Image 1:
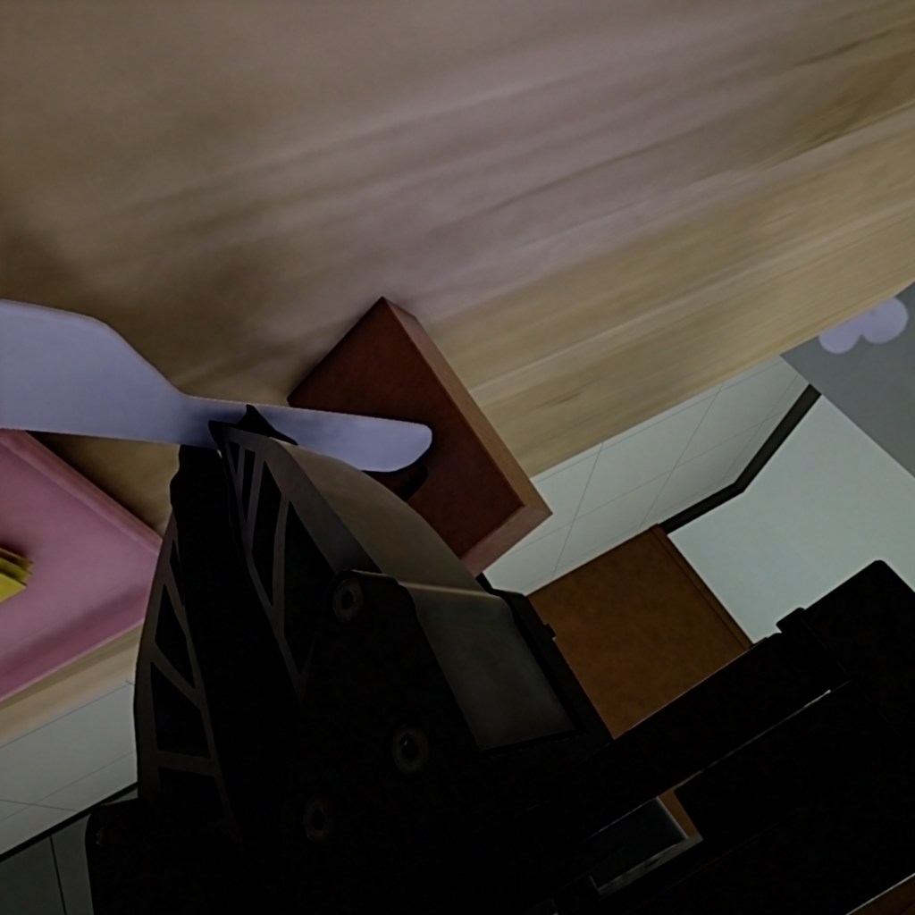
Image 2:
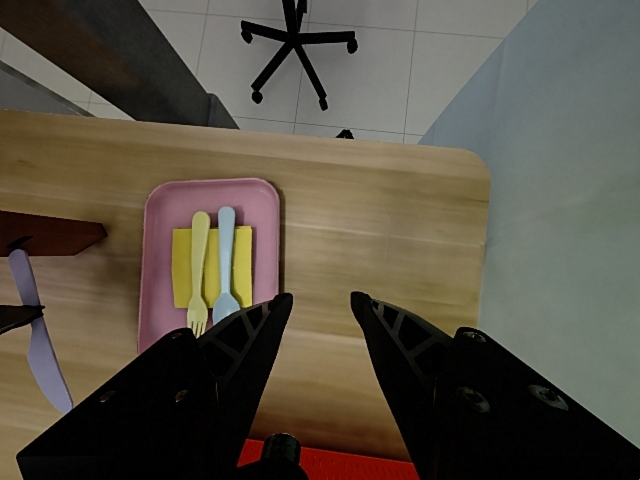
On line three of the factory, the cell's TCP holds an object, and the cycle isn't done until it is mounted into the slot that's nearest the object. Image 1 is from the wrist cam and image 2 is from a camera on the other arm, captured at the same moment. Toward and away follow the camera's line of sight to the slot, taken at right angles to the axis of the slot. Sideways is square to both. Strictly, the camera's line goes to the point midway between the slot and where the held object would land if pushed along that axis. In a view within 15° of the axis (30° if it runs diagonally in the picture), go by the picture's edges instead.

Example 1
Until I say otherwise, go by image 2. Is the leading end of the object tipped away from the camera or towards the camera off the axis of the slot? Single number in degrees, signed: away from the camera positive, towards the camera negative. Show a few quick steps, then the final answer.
If it were straight, the object would be seen about 64° from end-on
It's seen about 59° from end-on
Its tail end leans 64 - 59 = 5° towards the camera, so its leading end points away from the camera
Final answer: +5

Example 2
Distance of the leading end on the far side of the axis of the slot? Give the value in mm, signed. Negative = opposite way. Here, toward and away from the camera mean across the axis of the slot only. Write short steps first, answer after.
Image 2: leading end at (15, 250), slot at (18, 241)
Image 1: leading end at (419, 452), slot at (400, 493)
Let g be the gap along the axis, d the offset away from image 2's camera, and s the offset to the right in image 2
s ≈ -4.0 mm
In image 2 it looks 8.4 mm out along the axis: 0.89 g + 0.46 d = 8.4
In image 1 it looks -13.2 mm across the axis (down is positive): -0.99 d - 0.12 s = -13.2
Solving: g = 2.3 mm, d = 13.8 mm
Final answer: +13.8
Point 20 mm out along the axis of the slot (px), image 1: (359, 484)
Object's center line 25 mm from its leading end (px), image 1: (371, 445)
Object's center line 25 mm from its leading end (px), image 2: (21, 271)
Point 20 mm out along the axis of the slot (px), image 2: (26, 258)
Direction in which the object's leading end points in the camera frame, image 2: [-0.52, -0.83, 0.17]
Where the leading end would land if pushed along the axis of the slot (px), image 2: (14, 248)
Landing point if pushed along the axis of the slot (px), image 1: (424, 454)
